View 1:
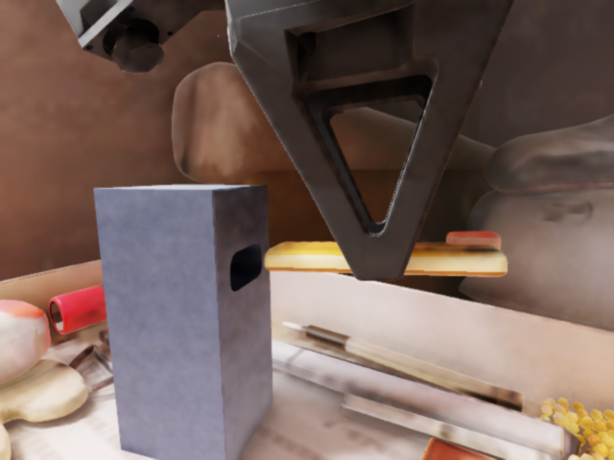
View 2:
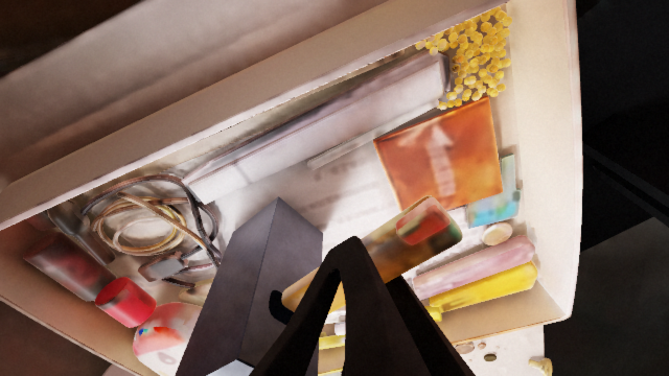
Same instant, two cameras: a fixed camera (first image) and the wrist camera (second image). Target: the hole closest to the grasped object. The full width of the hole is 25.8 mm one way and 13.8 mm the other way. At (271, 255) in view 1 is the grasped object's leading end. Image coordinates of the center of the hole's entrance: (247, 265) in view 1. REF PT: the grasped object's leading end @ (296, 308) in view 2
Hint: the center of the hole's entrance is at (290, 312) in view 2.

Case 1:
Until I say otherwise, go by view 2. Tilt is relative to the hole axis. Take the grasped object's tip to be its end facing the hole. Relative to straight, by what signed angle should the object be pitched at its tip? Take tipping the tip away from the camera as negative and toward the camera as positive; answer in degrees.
+4°
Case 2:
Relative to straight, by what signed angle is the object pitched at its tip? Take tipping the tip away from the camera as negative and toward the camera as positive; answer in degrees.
-4°
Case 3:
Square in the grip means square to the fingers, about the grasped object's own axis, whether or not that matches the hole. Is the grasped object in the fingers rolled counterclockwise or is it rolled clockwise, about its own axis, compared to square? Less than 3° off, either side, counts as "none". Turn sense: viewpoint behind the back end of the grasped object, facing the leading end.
none
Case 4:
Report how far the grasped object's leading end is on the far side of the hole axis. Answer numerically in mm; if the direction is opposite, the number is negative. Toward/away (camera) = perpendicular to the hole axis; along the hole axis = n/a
-5
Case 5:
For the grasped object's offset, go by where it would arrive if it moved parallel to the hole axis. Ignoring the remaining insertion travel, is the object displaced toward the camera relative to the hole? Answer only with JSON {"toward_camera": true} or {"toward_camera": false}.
{"toward_camera": true}
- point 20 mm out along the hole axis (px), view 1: (298, 269)
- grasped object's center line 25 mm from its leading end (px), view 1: (338, 256)
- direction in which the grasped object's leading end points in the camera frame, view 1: [-0.97, 0.01, 0.22]
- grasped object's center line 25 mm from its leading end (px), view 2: (336, 284)
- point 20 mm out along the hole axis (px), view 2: (321, 294)
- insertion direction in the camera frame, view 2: [-0.75, 0.55, 0.36]
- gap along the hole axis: 8 mm
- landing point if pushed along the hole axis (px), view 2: (283, 315)
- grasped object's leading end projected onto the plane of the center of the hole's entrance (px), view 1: (251, 254)
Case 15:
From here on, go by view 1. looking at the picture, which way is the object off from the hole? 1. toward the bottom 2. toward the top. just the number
2
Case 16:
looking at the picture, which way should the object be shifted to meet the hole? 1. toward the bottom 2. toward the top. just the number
1
